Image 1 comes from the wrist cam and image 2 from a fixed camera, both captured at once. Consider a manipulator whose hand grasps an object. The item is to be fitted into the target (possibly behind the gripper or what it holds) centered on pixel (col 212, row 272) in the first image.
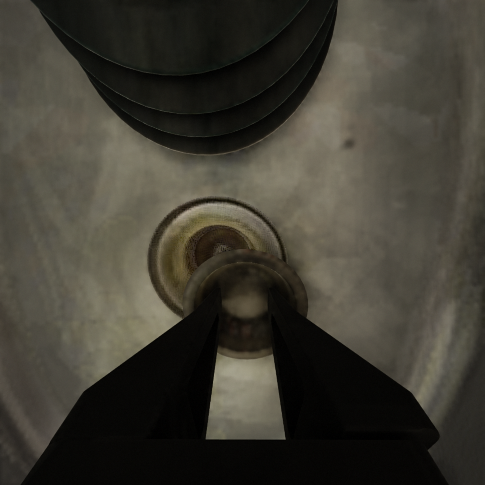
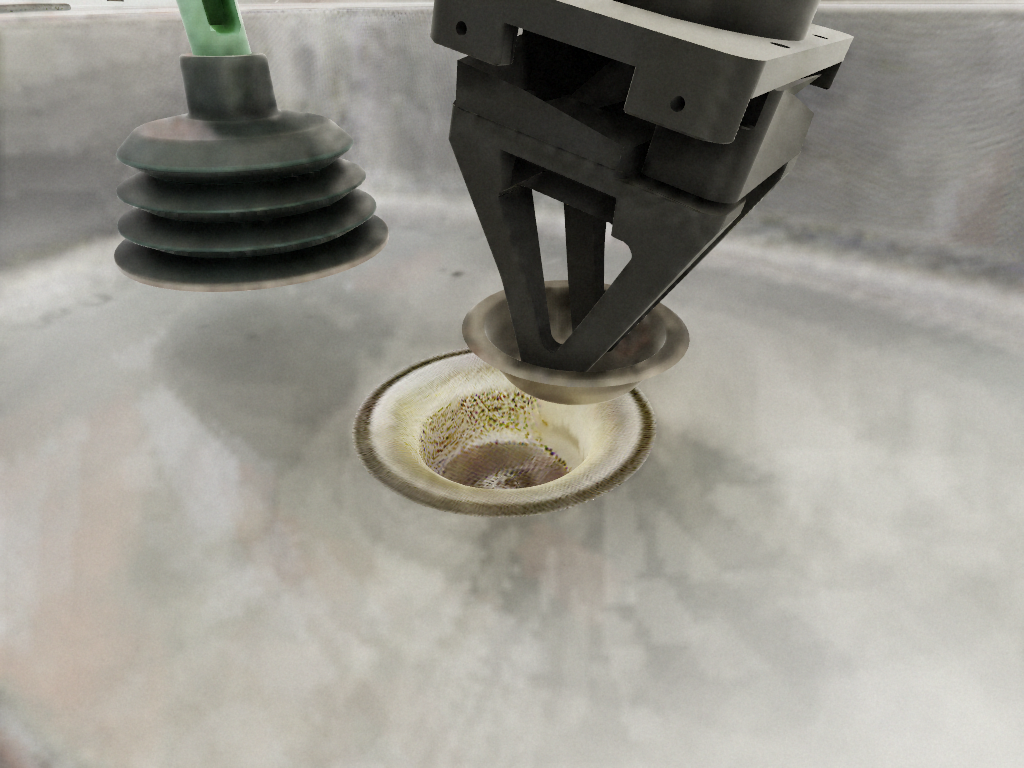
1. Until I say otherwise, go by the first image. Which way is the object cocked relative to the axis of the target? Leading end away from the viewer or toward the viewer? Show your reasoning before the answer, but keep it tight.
If it were straight, the object would be seen about 28° from end-on
It's seen about 30° from end-on
Its rear end leans 30 - 28 = 2° away from the viewer, so its leading end points toward the viewer
Final answer: Toward

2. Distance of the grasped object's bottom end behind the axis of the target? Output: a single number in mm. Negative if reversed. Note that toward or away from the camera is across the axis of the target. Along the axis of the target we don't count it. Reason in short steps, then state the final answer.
The first image: leading end at (245, 293), target at (212, 272)
The second image: leading end at (571, 372), target at (502, 399)
Let g be the gap along the axis, d the offset away from the first image's camera, and s the offset to the right in the first image
s ≈ 23.3 mm
In the first image it looks 3.6 mm out along the axis: 0.41 g + 0.89 d - 0.21 s = 3.6
In the second image it looks 8.2 mm out along the axis: 0.84 g - 0.39 d + 0.37 s = 8.2
Solving: g = 3.2 mm, d = 8.1 mm
Final answer: 8.1

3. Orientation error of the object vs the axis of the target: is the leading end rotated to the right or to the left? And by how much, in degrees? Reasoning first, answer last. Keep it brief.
Leading end at (245, 293)
10 mm back along its center line: (244, 302)
If it were straight, that would be at (245, 301)
The difference has a component of 0.0 px to the left
At about 1.69 px/mm, that's 0.0 / 1.69 = 0.0 mm
Its rear end leans asin(0.0 / 10) = 0° that way
Final answer: 0 degrees

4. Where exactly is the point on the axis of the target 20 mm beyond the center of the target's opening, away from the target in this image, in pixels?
(206, 286)

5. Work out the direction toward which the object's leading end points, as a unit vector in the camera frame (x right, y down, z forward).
[0.03, -0.25, 0.97]

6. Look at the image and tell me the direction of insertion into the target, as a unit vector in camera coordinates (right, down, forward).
[0.02, -0.22, 0.98]

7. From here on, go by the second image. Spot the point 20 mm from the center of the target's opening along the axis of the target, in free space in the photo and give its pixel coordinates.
(500, 343)

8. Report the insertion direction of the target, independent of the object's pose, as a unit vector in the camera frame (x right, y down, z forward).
[0.01, 0.86, 0.52]

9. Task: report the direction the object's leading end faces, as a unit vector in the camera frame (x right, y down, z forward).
[-0.01, 0.84, 0.54]

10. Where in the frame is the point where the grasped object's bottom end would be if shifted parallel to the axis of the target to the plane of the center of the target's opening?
(570, 381)

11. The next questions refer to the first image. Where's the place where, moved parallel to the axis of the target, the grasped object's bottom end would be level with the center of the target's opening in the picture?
(245, 291)
